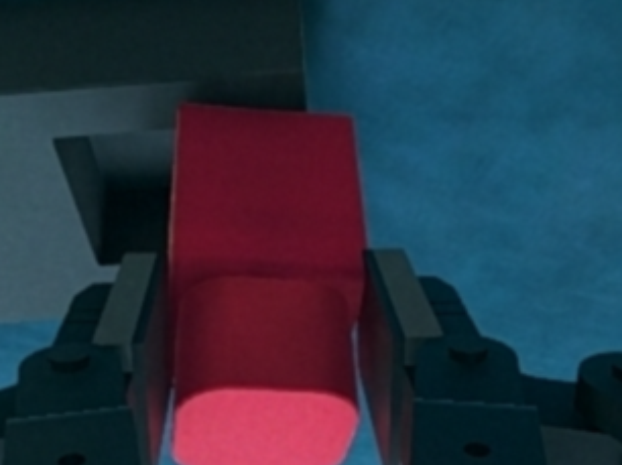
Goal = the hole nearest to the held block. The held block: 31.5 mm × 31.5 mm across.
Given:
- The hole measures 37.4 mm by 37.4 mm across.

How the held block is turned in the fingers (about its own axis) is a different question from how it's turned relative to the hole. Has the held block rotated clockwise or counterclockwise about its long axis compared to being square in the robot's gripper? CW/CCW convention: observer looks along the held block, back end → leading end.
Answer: Clockwise
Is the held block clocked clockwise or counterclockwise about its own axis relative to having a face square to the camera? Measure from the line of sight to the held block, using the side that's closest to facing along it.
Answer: Clockwise
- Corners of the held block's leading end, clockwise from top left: [178, 99], [355, 114], [324, 230], [169, 220]
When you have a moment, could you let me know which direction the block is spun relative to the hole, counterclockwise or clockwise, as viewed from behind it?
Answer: Clockwise
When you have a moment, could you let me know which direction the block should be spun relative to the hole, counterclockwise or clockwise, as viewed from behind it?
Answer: Counterclockwise
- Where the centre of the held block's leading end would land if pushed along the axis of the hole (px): [257, 169]
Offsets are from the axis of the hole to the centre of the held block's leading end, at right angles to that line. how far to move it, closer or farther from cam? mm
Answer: farther, 9.5 mm
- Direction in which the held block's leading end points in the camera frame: [-0.03, -0.80, 0.60]
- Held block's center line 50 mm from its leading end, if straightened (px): [260, 396]
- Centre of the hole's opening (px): [170, 200]
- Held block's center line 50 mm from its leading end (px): [262, 394]
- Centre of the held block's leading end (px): [257, 170]
